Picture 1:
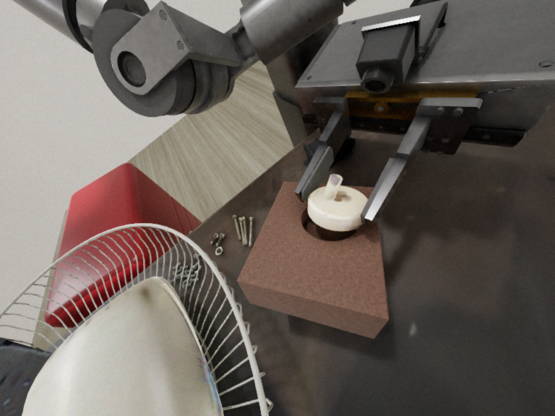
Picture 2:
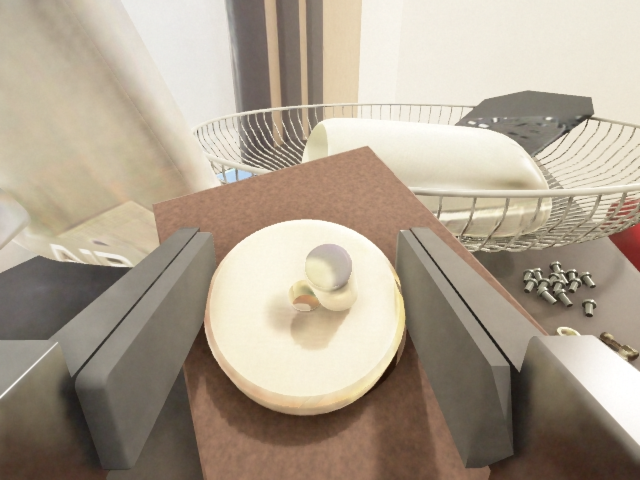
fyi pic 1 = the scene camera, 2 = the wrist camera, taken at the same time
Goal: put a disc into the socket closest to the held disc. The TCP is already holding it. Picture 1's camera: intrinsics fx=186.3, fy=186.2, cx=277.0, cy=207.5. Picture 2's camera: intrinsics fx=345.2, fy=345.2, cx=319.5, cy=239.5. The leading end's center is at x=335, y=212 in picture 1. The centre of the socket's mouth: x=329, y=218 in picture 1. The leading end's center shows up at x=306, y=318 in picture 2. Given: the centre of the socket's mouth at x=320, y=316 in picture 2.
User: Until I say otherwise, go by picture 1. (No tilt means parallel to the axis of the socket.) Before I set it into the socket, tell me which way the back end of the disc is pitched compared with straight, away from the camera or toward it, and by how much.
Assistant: Away from the camera by 6°
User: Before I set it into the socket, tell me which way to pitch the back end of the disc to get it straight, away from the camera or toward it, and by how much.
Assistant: Toward the camera by 6°
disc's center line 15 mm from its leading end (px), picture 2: x=305, y=288
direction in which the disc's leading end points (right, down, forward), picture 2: [-0.02, 0.57, 0.82]
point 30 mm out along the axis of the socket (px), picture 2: x=319, y=235
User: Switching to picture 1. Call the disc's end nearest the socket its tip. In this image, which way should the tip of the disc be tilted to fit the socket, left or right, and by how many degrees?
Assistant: Right, 2 degrees
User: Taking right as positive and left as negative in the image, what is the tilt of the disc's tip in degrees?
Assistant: -2°
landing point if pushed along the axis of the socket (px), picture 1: x=335, y=217
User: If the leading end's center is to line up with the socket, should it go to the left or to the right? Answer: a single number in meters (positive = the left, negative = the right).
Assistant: 0.0044
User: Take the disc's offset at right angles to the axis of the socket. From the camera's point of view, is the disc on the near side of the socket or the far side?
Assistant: The far side.
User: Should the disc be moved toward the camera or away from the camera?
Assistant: toward the camera
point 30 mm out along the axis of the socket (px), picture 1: x=331, y=186
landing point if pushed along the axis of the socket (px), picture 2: x=307, y=328
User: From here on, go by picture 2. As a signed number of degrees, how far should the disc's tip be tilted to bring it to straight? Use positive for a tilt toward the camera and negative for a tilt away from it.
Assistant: +7°
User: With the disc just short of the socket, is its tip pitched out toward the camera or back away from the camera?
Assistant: Back away from the camera
